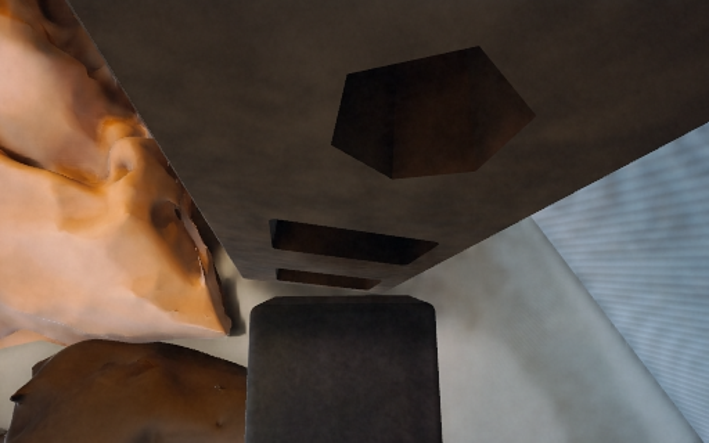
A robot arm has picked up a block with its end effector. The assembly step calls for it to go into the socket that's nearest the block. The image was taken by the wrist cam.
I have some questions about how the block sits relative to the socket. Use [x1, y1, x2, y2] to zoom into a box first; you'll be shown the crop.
[140, 43, 540, 443]
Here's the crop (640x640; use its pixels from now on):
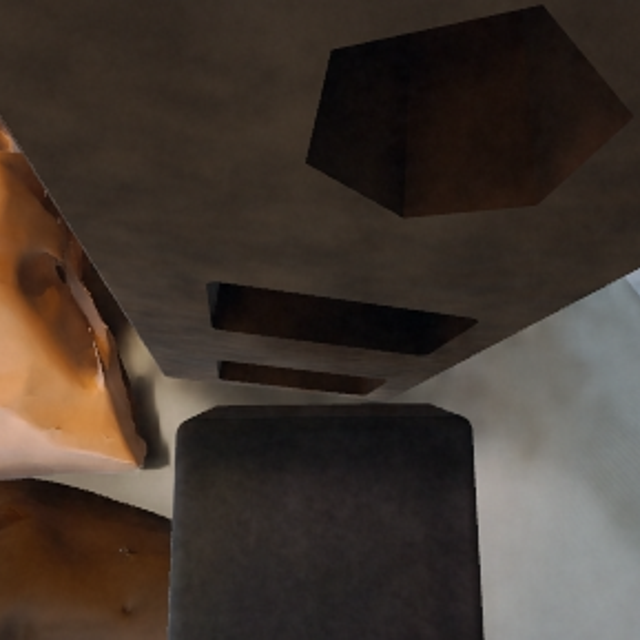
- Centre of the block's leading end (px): [325, 408]
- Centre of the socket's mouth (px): [334, 324]
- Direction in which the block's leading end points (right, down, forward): [-0.01, -0.99, 0.15]
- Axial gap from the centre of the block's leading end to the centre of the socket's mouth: 17.3 mm
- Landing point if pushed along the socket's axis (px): [332, 322]

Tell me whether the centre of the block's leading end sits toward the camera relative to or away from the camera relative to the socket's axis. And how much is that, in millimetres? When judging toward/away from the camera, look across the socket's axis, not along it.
Toward, 1.5 mm

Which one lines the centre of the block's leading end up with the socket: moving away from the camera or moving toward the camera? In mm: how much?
Away, 1.5 mm

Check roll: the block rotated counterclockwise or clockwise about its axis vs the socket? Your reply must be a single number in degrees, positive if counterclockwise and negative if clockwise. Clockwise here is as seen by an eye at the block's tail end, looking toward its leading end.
8

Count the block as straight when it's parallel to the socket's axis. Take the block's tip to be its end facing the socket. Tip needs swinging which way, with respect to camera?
Away from the camera.

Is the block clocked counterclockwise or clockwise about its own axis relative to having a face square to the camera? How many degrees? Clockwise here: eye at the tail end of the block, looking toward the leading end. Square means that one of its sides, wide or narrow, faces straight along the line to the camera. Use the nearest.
Clockwise, 1°

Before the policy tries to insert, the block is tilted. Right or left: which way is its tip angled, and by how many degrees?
Left, 5 degrees

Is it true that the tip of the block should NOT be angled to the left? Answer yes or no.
yes
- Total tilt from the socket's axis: 14°
